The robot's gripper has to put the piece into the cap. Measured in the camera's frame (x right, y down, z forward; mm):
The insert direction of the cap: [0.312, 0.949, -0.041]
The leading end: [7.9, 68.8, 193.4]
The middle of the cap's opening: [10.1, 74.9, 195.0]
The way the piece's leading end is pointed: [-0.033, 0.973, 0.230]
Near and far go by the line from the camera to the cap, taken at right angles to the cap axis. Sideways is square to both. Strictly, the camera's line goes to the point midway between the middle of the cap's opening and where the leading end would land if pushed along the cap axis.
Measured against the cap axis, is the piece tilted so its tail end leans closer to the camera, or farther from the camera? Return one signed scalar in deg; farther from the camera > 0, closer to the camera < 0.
-18
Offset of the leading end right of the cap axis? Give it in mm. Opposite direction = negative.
-0.3
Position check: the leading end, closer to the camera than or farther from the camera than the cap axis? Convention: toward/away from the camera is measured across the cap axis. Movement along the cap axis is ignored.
Closer
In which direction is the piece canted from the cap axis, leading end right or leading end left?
Left
